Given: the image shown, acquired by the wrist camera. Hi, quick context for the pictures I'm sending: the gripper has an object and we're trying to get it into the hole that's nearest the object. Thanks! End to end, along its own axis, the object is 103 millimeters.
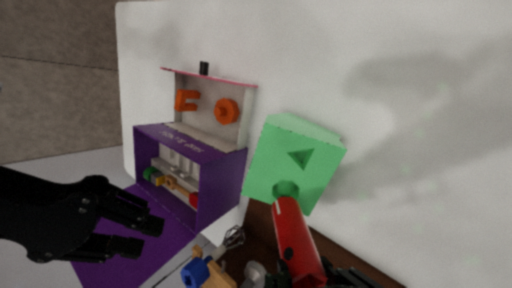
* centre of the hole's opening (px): (285, 191)
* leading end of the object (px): (282, 198)
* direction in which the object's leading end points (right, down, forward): [-0.07, -0.44, 0.89]
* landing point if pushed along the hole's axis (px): (282, 197)
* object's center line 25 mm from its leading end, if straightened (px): (282, 211)
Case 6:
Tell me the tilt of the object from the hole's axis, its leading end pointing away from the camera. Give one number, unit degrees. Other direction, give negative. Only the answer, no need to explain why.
-5
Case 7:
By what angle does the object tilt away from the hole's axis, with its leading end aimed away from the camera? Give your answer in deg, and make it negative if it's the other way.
-5
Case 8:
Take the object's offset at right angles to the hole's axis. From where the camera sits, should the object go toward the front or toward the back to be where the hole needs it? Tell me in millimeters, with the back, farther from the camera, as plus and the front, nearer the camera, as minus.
-8.9 mm
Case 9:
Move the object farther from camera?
No
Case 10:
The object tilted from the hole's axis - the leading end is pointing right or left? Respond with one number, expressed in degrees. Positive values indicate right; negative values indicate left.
-10
